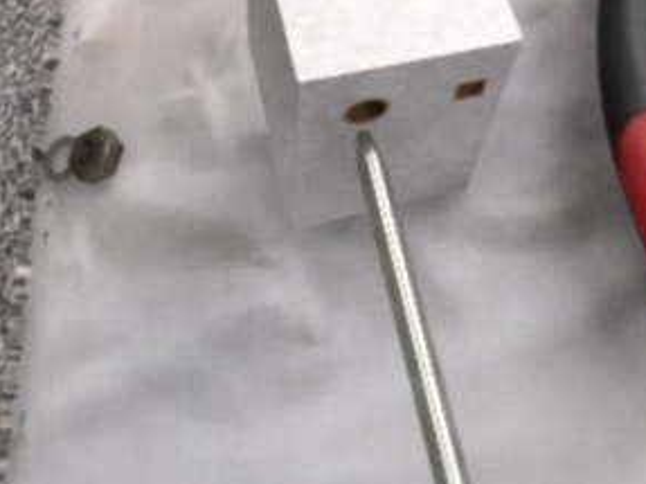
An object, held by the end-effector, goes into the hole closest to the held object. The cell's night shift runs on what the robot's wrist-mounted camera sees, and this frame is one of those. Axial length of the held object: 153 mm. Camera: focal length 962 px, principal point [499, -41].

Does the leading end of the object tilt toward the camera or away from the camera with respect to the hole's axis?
away
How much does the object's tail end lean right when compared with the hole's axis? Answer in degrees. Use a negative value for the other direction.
-1.2
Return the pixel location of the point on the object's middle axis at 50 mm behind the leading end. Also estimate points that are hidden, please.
[436, 421]
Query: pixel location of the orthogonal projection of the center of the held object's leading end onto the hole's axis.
[370, 124]
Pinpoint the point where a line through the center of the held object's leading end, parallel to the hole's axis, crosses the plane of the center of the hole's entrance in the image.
[359, 120]
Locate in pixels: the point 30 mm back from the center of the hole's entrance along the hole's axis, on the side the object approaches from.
[413, 272]
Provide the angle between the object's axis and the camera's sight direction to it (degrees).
59.6°
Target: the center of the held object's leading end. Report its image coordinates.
[362, 133]
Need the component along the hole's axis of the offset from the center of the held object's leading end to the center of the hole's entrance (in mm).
2.7 mm
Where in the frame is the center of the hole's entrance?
[366, 111]
